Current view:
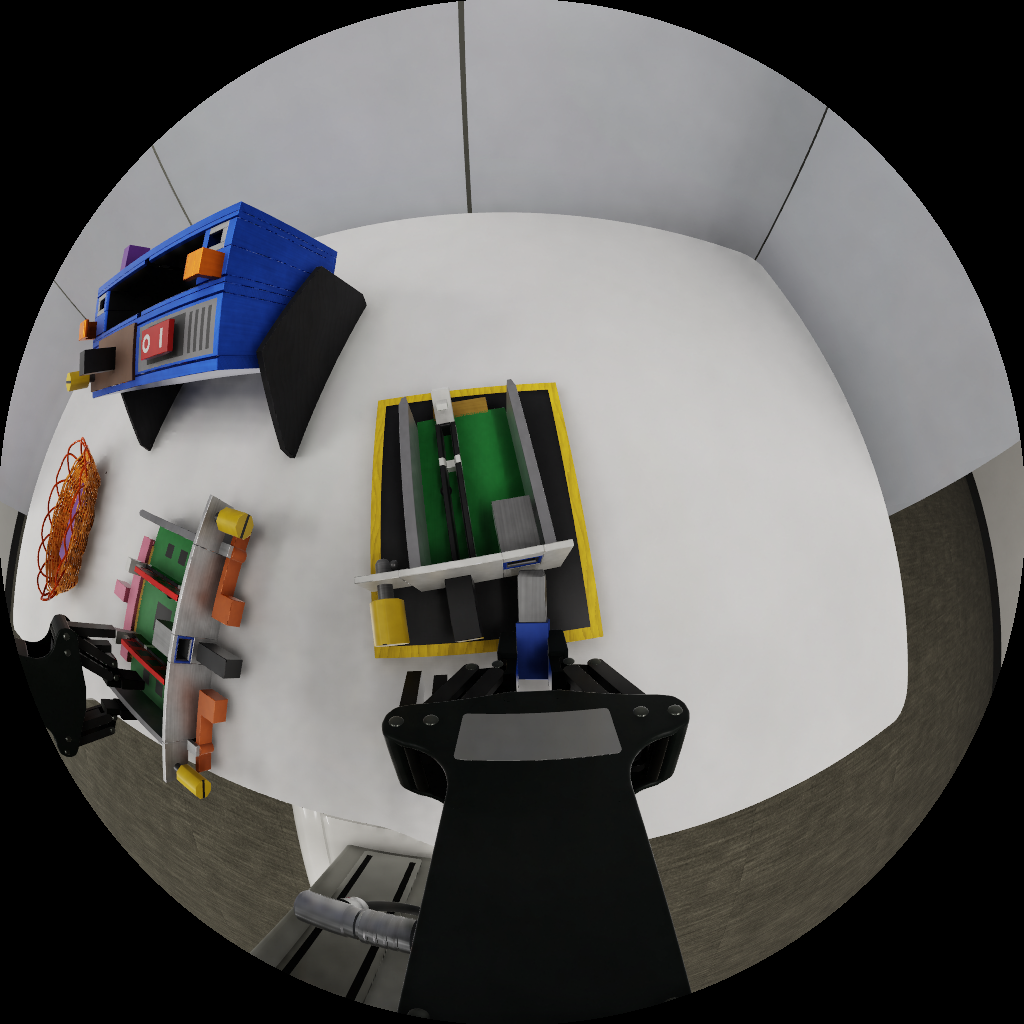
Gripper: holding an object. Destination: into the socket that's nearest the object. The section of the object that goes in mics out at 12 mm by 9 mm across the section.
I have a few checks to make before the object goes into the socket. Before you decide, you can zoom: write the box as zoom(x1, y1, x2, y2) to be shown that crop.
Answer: zoom(480, 550, 610, 680)
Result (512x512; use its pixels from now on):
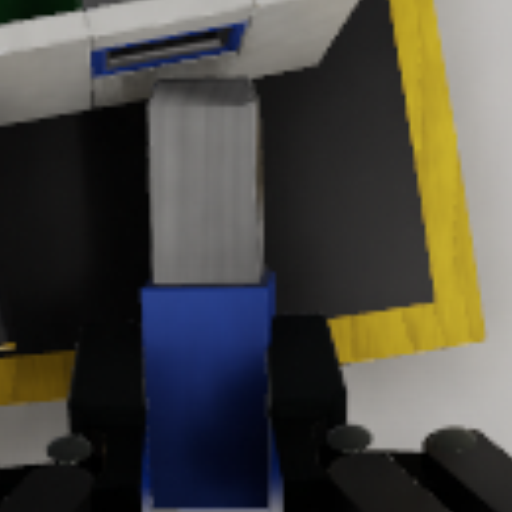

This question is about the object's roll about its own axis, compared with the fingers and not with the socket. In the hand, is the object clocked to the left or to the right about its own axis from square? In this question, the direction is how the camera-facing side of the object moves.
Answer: Left

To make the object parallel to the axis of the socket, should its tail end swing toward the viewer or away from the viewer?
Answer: Toward

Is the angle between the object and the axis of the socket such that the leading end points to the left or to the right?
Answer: Right

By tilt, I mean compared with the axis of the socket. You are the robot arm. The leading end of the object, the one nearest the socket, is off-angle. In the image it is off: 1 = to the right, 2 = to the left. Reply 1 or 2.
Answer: 1

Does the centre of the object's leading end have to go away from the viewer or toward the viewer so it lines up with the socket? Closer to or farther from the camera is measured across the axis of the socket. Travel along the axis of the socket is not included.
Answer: Toward

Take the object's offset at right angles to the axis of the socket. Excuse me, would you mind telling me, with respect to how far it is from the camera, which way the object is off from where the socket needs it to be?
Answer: Too far from the camera

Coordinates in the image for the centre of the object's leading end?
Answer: (203, 77)

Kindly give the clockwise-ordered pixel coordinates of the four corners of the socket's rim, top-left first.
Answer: (107, 51), (232, 27), (224, 50), (107, 73)

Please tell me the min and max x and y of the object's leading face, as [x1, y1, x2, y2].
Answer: [150, 75, 254, 79]

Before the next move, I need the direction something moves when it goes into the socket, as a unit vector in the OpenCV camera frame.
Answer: [-0.19, -0.91, 0.36]

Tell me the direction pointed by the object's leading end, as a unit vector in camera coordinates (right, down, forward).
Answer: [-0.03, -0.99, 0.15]

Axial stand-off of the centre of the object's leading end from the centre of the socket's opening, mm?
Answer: 2.5 mm

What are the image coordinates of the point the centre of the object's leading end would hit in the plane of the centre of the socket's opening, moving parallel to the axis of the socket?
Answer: (199, 56)

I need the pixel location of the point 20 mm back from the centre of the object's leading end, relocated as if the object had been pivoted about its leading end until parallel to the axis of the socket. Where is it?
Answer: (241, 250)
